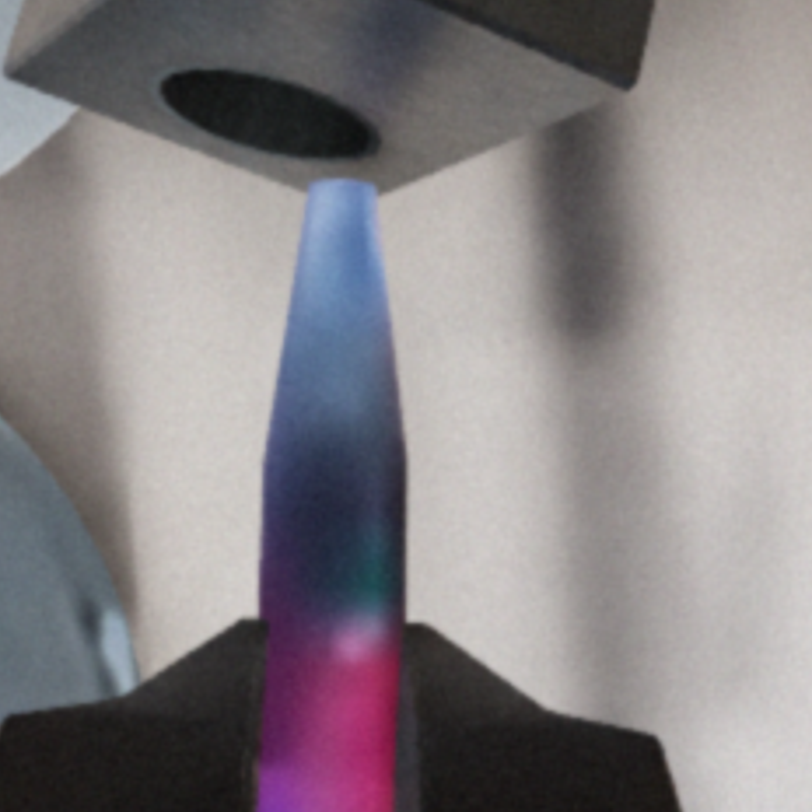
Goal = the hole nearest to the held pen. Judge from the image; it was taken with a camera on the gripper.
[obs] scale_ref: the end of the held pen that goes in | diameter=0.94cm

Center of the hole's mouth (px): (265, 116)
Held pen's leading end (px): (342, 184)
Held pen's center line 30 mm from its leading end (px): (331, 640)
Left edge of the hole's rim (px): (158, 87)
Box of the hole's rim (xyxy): [159, 69, 370, 158]
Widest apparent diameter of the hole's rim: 217 px
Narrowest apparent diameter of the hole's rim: 71 px
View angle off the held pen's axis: 82°
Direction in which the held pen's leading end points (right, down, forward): [0.01, -0.99, 0.12]
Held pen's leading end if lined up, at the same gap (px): (251, 168)
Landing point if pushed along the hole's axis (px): (355, 131)
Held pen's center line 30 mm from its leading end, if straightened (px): (229, 626)
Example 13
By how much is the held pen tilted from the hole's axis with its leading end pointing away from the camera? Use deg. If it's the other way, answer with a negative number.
-10
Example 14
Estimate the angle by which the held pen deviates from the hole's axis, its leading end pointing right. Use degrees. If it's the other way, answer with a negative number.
-13
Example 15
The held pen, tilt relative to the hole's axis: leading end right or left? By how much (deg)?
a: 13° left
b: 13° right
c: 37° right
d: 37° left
a
